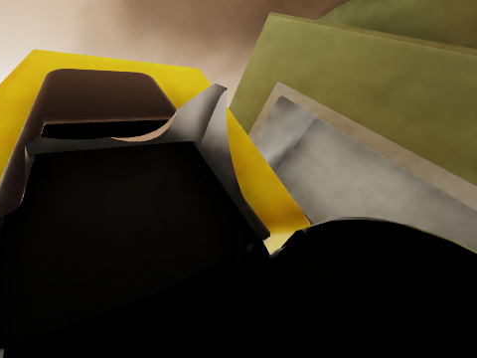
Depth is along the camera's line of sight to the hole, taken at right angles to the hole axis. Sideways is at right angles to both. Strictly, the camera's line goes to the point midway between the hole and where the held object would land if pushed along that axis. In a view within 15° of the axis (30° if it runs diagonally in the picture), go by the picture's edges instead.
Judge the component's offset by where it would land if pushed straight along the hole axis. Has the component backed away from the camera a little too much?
Yes
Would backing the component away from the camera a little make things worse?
Yes
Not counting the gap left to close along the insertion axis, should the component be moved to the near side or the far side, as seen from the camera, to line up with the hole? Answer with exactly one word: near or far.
near
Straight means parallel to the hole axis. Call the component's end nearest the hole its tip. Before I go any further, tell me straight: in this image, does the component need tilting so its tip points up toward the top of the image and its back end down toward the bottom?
Yes
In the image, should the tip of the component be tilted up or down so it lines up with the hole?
up
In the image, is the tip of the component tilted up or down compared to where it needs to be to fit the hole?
down
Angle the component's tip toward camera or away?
away
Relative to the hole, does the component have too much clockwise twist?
Yes.
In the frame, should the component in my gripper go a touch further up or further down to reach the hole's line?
down
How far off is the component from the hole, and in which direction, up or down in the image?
13.1 mm up
